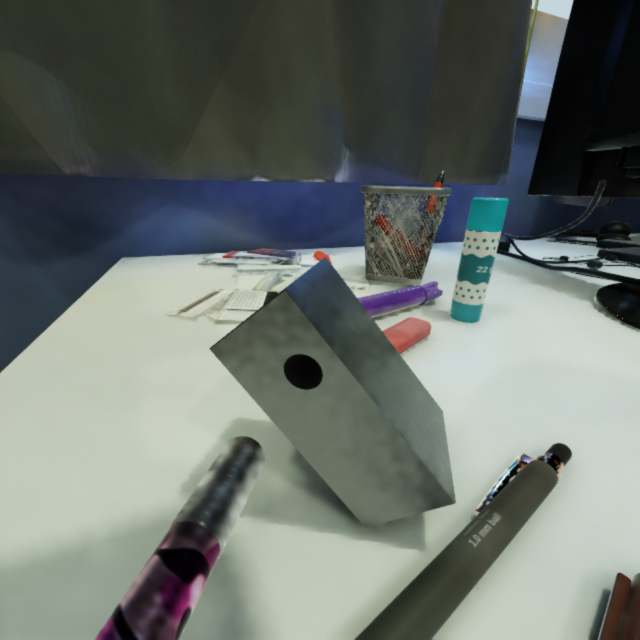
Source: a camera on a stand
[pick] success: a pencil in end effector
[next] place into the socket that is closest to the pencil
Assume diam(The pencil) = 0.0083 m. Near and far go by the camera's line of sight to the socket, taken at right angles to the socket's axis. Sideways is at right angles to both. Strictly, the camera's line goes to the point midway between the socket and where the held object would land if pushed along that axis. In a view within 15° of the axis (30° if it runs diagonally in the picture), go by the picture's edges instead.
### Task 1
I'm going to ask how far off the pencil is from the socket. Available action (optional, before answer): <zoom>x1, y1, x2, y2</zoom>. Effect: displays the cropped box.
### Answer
<zoom>50, 240, 410, 600</zoom>
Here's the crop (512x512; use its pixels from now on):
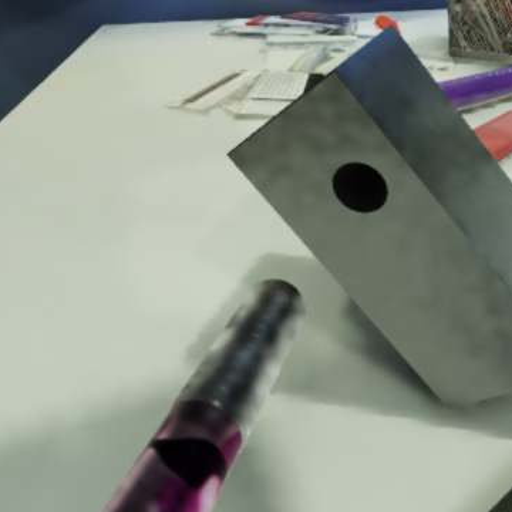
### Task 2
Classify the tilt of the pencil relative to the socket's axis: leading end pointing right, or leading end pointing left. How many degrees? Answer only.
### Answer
left, 2°
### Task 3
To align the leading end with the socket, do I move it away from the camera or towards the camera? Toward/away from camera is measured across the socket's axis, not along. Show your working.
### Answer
Leading end at [279, 300], socket at [359, 188]
Gap along the axis ≈ 32.5 mm
Pushed straight in, it lands at [355, 180]
Its miss has a component of 4.2 px towards the camera
Scale that way ≈ 4.01 px/mm
Offset = 4.2 / 4.01 = 1.0 mm
Answer: away
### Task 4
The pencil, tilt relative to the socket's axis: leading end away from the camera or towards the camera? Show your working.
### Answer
If it were straight, the pencil would be seen about 53° from end-on
It's seen about 45° from end-on
Its back end leans 53 - 45 = 8° towards the camera, so its leading end points away from the camera
Answer: away
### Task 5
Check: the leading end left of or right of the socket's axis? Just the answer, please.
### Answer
left
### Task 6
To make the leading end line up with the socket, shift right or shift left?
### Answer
right
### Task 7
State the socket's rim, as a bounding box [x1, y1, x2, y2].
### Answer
[332, 162, 387, 212]
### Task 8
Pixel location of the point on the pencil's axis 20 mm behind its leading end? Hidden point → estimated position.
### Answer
[195, 446]
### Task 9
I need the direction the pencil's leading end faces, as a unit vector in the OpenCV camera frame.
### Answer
[0.17, -0.28, 0.94]
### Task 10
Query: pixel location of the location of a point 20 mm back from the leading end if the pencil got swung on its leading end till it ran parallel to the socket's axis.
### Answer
[181, 456]
